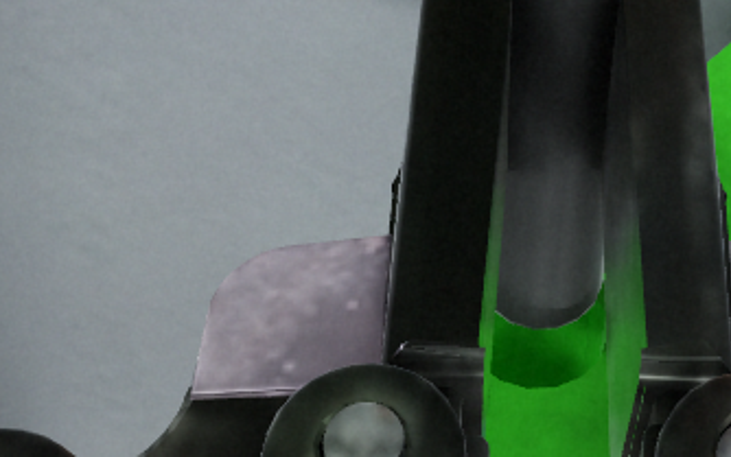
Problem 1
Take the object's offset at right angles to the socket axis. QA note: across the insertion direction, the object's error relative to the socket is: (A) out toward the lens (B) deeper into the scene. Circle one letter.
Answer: B
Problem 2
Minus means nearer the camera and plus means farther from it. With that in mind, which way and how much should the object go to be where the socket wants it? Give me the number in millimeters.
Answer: -2.2 mm
